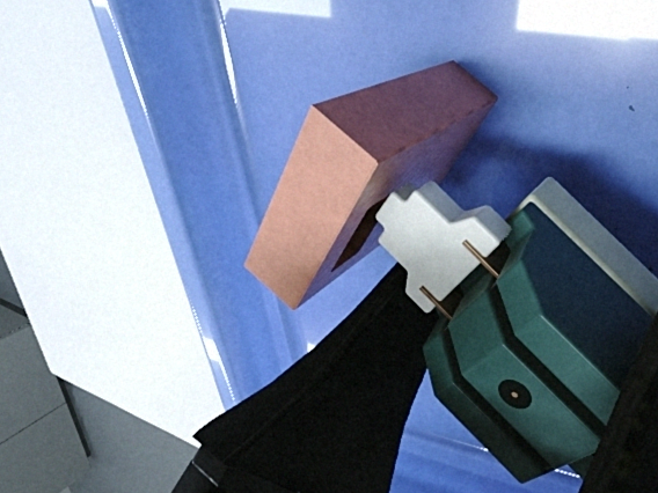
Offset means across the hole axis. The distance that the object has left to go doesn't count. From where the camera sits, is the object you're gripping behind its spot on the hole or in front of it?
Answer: In front

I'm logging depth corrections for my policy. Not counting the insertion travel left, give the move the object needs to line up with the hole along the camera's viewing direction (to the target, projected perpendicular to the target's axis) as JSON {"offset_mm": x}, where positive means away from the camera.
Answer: {"offset_mm": 11.0}

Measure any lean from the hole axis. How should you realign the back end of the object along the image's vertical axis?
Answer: Tilt it up

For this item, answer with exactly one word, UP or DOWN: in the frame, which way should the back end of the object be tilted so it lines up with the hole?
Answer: UP

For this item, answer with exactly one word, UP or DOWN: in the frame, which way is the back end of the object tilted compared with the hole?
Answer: DOWN

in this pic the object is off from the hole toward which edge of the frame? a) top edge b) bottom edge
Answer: a

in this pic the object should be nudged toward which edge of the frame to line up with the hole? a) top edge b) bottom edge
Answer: b

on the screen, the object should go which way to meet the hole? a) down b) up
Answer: a

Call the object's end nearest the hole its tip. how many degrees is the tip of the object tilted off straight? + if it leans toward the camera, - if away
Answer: +2°
